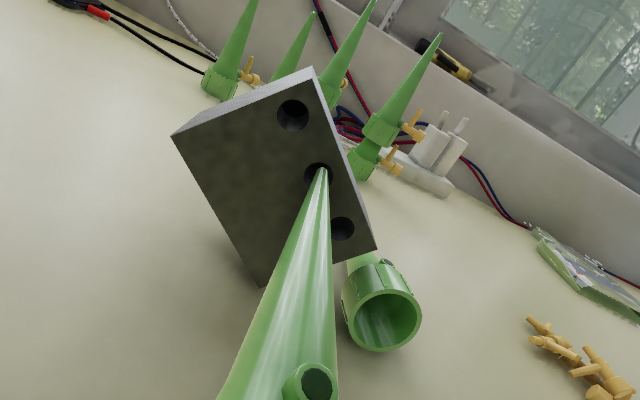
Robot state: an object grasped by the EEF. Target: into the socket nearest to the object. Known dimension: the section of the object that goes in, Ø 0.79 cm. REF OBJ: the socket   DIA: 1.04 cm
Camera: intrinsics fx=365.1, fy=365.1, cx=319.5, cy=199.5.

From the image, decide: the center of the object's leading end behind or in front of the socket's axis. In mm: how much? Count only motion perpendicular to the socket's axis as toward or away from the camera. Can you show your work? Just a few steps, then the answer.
Leading end at (322, 170), socket at (318, 176)
Gap along the axis ≈ 2.3 mm
Pushed straight in, it lands at (322, 168)
Its miss has a component of 7.9 px toward the viewer
Scale that way ≈ 2.7 px/mm
Offset = 7.9 / 2.7 = 2.9 mm
So: 2.9 mm in front
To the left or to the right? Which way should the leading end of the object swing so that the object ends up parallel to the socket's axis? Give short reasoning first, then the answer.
Leading end at (322, 170)
50 mm back along its center line: (301, 282)
If it were straight, that would be at (328, 254)
The difference has a component of 28.9 px to the left
At about 4.51 px/mm, that's 28.9 / 4.51 = 6.4 mm
Its rear end leans asin(6.4 / 50) = 7° that way, so its leading end points to the right
So: Left
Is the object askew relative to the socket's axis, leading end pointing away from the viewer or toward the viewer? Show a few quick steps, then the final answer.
Leading end at (322, 170)
50 mm back along its center line: (301, 282)
If it were straight, that would be at (328, 254)
The difference has a component of 29.2 px away from the viewer
At about 3.7 px/mm, that's 29.2 / 3.7 = 7.9 mm
Its rear end leans asin(7.9 / 50) = 9° that way, so its leading end points toward the viewer
So: Toward
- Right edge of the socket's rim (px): (333, 175)
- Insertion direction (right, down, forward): [-0.02, -0.43, 0.90]
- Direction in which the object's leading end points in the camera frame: [0.10, -0.57, 0.81]
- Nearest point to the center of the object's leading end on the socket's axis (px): (318, 178)
